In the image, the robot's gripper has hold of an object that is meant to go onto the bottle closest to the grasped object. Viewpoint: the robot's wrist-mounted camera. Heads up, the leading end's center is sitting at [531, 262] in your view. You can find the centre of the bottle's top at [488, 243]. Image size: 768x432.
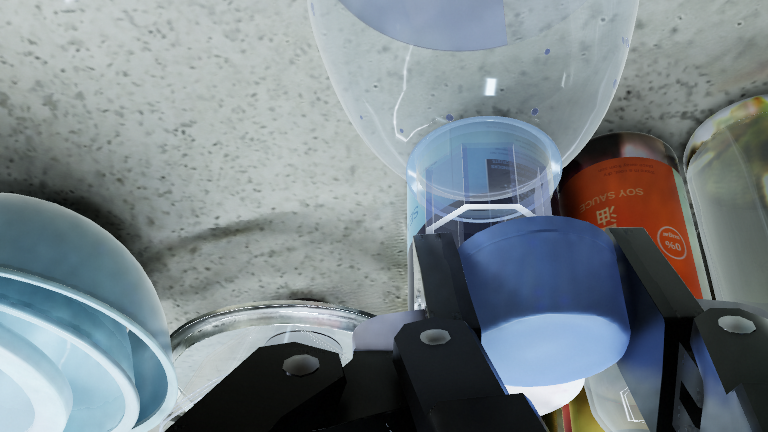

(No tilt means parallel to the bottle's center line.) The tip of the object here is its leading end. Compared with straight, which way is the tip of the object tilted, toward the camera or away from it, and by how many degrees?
Toward the camera, 4°
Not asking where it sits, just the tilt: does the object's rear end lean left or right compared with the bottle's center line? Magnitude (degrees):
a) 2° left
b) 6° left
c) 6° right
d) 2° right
d
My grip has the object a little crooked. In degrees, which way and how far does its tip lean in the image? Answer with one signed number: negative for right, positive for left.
2°
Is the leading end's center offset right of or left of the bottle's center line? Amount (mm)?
7.6 mm right
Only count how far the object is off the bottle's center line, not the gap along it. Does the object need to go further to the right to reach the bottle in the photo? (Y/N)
N
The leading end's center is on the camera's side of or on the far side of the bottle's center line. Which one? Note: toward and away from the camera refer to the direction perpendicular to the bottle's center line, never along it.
far side
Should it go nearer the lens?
Yes
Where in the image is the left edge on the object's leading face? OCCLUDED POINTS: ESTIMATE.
[449, 271]
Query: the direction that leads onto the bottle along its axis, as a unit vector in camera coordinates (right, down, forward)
[0.02, -0.78, 0.62]
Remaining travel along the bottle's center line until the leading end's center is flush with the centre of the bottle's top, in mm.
3.6 mm
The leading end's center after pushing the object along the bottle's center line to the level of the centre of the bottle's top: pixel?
[529, 246]
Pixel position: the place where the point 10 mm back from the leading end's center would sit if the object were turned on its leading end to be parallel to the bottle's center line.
[536, 308]
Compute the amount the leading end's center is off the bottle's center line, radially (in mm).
7.8
